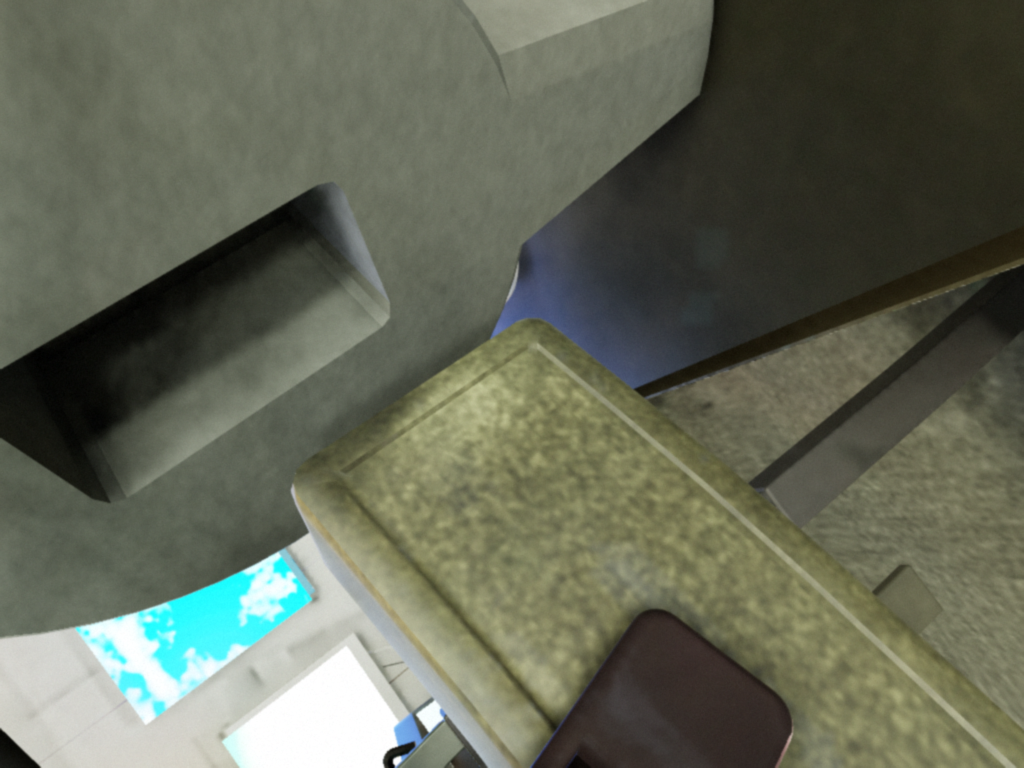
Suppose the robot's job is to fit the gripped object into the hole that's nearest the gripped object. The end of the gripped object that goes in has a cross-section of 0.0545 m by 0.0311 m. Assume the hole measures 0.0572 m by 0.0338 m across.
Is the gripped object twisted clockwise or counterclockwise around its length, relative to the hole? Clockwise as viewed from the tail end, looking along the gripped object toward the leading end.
Clockwise

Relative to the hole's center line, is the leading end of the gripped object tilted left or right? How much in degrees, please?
1° left

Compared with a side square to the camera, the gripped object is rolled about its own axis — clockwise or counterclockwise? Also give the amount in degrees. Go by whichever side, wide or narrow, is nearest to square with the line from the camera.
19° clockwise

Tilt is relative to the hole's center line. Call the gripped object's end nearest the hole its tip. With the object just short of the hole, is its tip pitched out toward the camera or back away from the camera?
Out toward the camera

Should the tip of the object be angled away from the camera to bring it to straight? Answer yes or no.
yes

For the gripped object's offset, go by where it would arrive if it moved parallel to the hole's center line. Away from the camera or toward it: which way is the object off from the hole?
away

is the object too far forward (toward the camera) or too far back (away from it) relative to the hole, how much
too far back, 28 mm
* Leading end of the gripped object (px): (424, 427)
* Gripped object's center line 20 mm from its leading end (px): (496, 504)
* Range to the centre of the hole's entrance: 11.7 cm
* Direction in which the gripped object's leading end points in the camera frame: [-0.65, -0.62, 0.43]

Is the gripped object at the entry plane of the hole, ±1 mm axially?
No
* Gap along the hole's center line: 0.017 m
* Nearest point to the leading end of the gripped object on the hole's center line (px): (268, 421)
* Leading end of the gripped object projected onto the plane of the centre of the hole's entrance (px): (374, 370)
